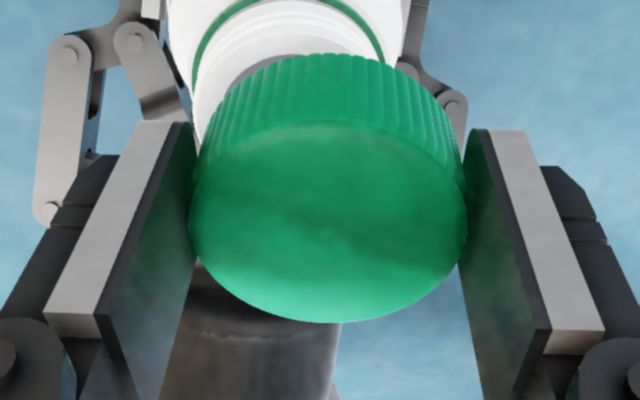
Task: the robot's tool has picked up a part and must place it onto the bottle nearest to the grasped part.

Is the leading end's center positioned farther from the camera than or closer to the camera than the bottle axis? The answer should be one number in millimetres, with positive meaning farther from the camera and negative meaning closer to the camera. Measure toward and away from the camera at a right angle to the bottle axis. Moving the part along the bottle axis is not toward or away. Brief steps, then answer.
Leading end at x=329, y=167, bottle at x=292, y=124
Gap along the axis ≈ 10.1 mm
Pushed straight on, it lands at x=324, y=136
Its miss has a component of 15.2 px farther from the camera
Scale that way ≈ 4.87 px/mm
Offset = 15.2 / 4.87 = 3.1 mm
=> 3.1
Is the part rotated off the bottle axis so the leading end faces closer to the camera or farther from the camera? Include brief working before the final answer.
Leading end at x=329, y=167
10 mm back along its center line: x=328, y=207
If it were straight, that would be at x=334, y=204
The difference has a component of 2.6 px farther from the camera
At about 5.15 px/mm, that's 2.6 / 5.15 = 0.5 mm
Its back end leans asin(0.5 / 10) = 3° that way, so its leading end points closer to the camera
=> closer
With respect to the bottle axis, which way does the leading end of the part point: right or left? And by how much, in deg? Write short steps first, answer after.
Leading end at x=329, y=167
10 mm back along its center line: x=328, y=207
If it were straight, that would be at x=334, y=204
The difference has a component of 6.9 px left
At about 6.54 px/mm, that's 6.9 / 6.54 = 1.1 mm
Its back end leans asin(1.1 / 10) = 6° that way, so its leading end points right
=> 6° right
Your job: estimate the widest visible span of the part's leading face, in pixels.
255
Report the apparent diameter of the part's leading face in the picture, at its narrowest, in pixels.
204
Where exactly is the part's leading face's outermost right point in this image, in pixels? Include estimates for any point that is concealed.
x=457, y=162
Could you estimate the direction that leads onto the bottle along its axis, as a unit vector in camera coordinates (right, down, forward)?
[-0.07, -0.60, 0.79]
